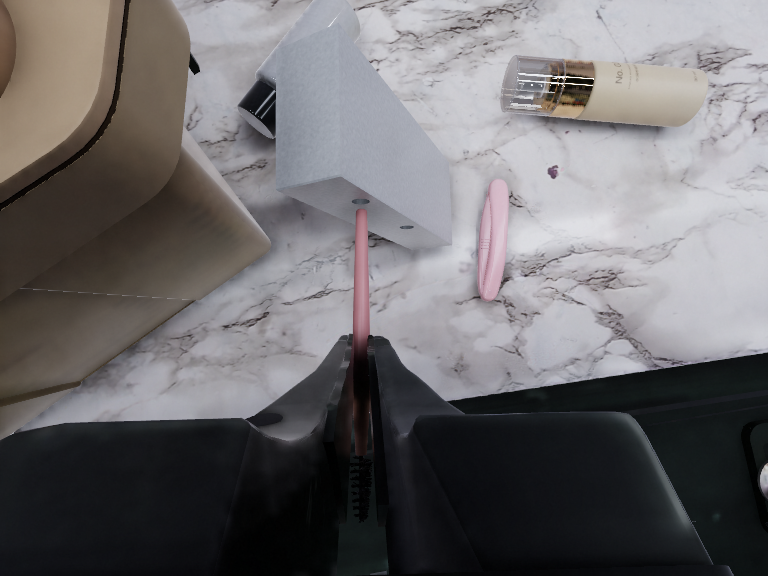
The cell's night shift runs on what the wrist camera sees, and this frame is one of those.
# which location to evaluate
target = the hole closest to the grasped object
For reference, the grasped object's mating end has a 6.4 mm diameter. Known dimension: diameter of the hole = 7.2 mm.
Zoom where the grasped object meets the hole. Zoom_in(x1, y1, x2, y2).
zoom_in(300, 180, 410, 290)
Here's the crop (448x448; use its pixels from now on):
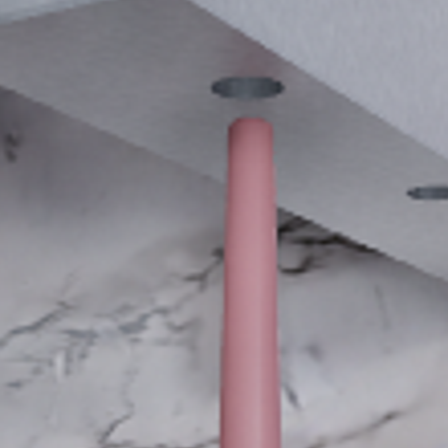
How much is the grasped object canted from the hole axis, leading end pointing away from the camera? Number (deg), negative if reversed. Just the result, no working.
+5
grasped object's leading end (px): (250, 122)
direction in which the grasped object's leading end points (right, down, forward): [-0.01, -0.98, 0.18]
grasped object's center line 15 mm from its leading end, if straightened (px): (253, 267)
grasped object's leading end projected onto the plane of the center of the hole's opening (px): (250, 108)
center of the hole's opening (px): (247, 88)
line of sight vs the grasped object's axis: 68°
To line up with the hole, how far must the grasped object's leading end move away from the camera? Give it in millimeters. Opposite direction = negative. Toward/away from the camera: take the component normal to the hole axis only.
-6.3
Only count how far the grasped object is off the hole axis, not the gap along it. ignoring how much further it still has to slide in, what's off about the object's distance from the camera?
it's too far
